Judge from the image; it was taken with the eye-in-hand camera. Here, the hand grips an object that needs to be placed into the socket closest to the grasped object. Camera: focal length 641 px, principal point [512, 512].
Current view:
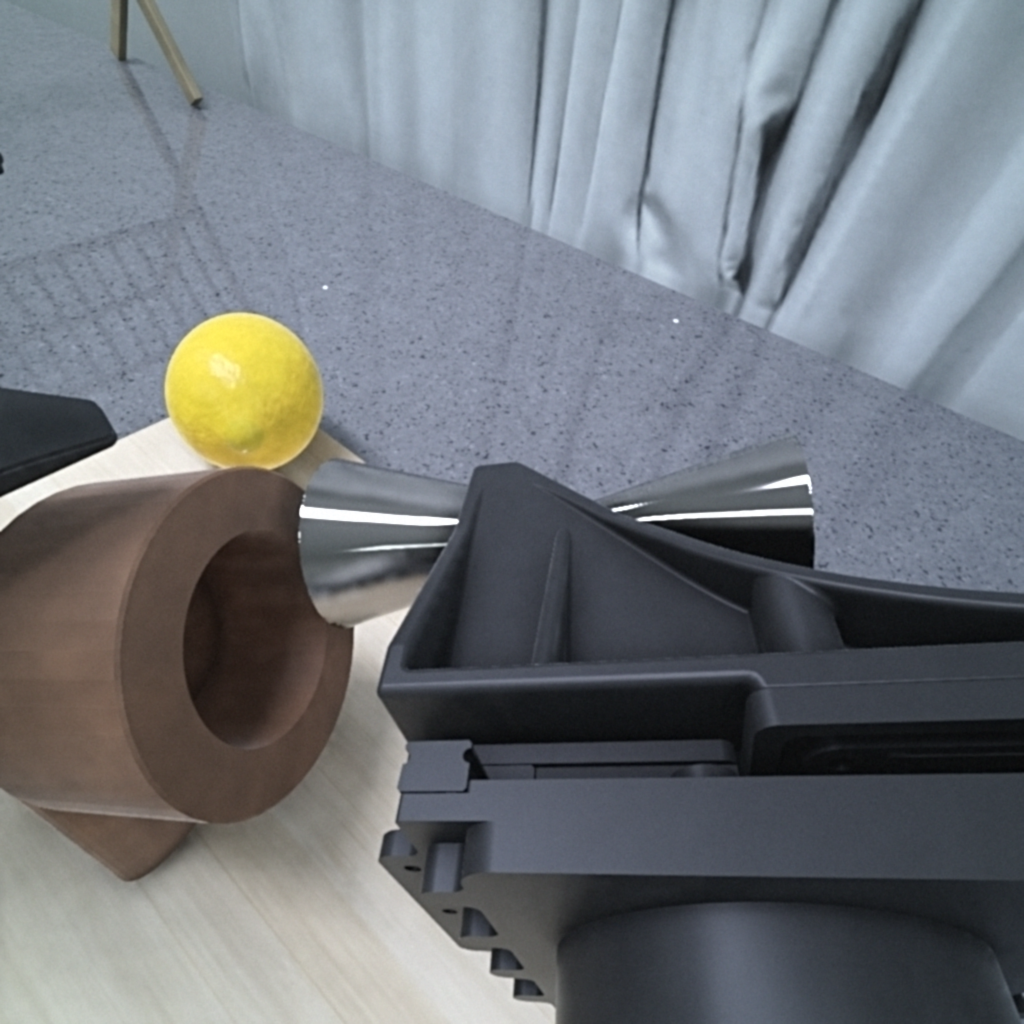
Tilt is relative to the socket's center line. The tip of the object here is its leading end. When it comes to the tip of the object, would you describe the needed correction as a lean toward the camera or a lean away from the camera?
Away

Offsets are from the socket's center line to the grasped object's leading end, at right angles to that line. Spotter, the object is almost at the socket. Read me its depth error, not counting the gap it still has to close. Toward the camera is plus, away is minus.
-22.6 mm

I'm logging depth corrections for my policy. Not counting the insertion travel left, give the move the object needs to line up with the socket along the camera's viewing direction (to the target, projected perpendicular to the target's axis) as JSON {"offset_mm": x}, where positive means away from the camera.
{"offset_mm": -22.6}
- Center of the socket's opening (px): [266, 635]
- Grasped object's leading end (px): [343, 542]
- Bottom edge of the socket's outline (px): [266, 745]
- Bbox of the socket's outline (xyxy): [182, 529, 326, 749]
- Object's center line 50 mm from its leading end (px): [523, 531]
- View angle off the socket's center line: 52 degrees
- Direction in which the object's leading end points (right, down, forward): [-0.97, 0.07, 0.22]
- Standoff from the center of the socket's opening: 7.2 mm
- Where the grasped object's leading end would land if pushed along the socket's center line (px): [320, 544]
